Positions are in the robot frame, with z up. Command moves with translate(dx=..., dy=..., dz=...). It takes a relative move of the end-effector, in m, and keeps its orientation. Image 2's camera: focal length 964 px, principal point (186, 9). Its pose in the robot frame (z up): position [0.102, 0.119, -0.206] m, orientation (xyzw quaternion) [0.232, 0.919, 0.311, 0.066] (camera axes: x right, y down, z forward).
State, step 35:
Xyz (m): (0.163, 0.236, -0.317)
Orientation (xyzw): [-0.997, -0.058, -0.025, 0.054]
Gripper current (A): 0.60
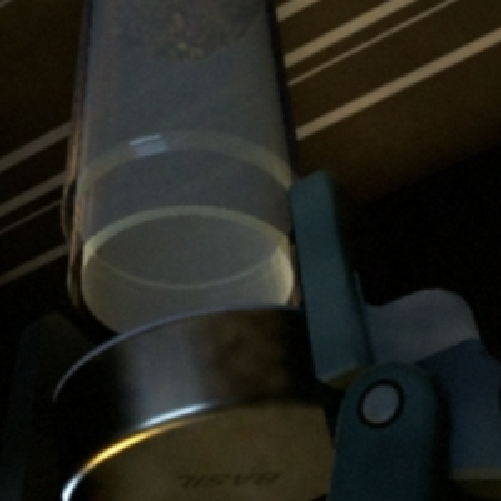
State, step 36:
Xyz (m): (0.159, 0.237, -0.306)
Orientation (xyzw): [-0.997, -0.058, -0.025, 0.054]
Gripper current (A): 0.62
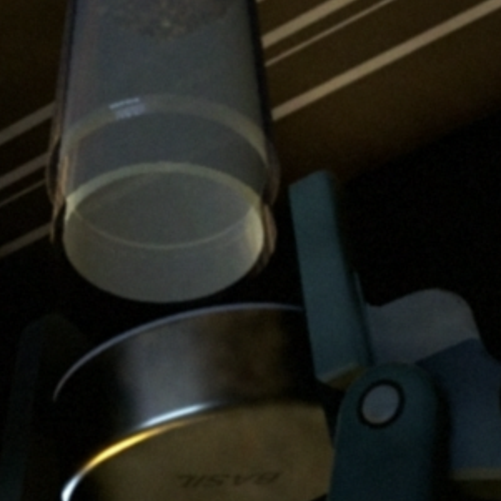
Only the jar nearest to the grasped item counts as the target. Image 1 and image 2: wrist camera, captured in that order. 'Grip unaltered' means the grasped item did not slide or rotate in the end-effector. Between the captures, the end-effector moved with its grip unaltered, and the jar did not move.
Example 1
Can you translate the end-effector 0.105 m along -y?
translate(dx=0.000, dy=-0.105, dz=0.000)

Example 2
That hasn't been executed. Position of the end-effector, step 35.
(0.163, 0.236, -0.317)

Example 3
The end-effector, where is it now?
(0.159, 0.237, -0.306)
